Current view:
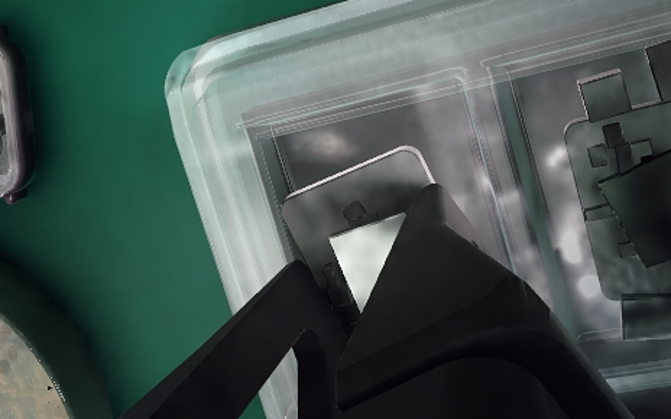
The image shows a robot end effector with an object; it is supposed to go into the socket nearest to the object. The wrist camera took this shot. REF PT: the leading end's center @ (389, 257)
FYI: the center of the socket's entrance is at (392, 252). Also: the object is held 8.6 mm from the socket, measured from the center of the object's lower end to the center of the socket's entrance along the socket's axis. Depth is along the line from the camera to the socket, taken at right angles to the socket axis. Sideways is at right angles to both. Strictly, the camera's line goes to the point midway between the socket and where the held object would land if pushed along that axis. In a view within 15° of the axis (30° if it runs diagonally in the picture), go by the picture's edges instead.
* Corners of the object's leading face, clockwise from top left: (279, 198), (414, 140), (501, 318), (365, 365)
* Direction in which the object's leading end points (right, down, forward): [0.21, -0.24, 0.95]
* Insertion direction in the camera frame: [0.24, -0.23, 0.94]
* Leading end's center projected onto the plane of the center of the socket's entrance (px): (396, 241)
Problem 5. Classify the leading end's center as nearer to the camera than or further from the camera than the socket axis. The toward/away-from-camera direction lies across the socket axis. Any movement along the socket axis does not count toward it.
Nearer
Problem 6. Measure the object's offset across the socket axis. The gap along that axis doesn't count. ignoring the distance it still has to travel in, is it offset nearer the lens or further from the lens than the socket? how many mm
nearer the lens, 2 mm
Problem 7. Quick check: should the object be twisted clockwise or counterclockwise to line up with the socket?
clockwise
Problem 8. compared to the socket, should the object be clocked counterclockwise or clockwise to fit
clockwise
